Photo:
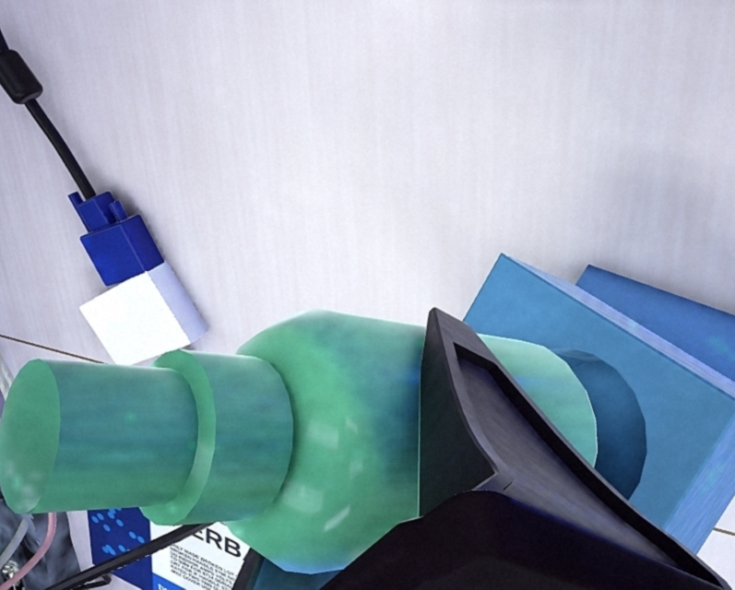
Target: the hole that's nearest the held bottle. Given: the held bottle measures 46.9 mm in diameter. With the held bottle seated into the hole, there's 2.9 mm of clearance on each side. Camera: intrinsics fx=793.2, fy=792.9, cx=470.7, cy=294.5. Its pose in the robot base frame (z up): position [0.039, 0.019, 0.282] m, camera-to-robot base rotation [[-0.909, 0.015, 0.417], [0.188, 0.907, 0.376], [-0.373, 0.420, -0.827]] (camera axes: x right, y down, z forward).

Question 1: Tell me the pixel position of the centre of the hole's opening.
[557, 439]

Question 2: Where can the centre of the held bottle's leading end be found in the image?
[518, 438]

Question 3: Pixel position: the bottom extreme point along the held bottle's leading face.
[516, 537]

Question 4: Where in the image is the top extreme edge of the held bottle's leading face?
[520, 343]

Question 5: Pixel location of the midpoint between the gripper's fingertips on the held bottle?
[384, 395]

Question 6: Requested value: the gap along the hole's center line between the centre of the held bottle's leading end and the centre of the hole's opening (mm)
38

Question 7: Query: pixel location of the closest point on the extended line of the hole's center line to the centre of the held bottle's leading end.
[490, 436]

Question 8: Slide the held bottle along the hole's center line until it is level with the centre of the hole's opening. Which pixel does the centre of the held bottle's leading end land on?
[582, 441]

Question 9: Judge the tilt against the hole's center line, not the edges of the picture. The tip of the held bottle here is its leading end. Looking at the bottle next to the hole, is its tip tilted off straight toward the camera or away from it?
Its tip is tilted off toward the camera.

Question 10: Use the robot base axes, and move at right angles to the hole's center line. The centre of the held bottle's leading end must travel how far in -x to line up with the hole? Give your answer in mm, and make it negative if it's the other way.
-8

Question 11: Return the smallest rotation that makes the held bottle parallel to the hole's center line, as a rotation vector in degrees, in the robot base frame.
[1, -7, -5]

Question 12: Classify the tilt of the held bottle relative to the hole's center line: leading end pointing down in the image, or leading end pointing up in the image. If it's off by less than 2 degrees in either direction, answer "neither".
neither

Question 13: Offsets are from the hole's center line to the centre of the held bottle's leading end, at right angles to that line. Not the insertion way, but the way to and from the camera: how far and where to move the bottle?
8 mm farther from the camera

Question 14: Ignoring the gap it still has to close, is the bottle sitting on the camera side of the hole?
Yes

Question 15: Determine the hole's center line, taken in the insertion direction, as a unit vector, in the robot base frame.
[-0.13, 0.57, -0.81]
